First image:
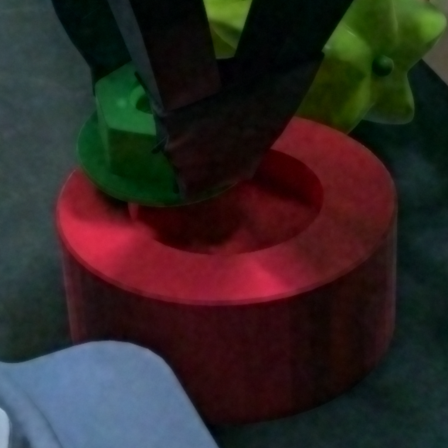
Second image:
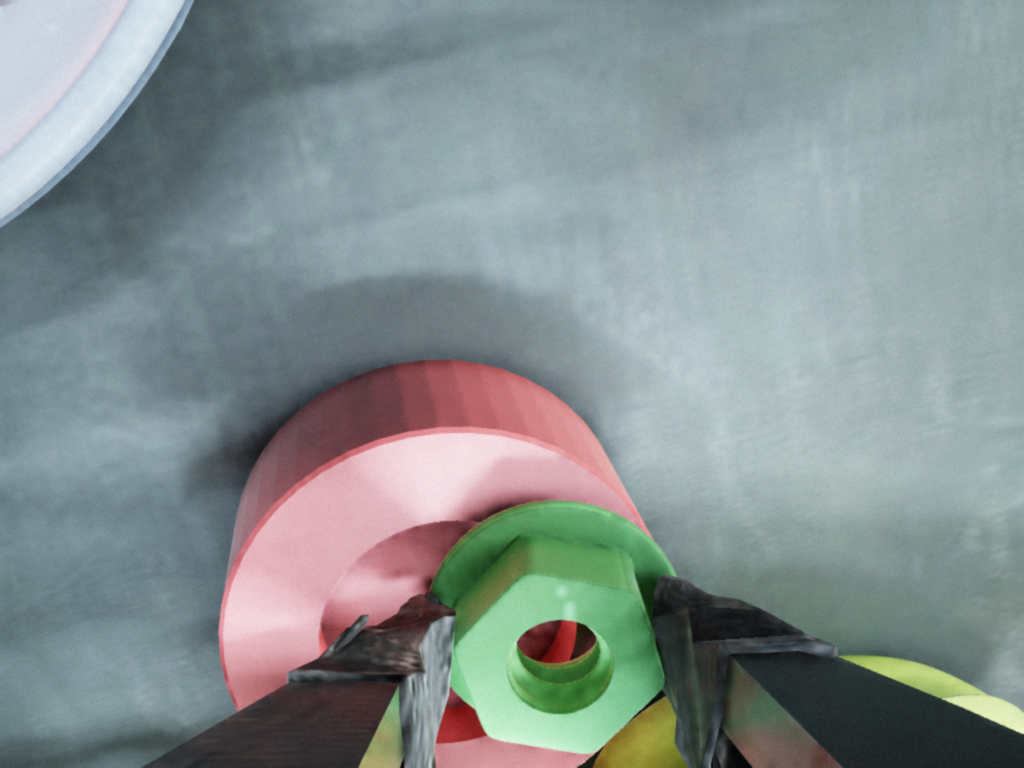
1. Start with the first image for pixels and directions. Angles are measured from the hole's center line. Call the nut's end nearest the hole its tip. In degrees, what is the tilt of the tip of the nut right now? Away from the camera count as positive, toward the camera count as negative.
+8°
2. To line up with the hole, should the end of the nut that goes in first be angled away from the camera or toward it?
toward
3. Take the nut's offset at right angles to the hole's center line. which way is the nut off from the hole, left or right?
left
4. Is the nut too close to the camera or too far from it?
Too far
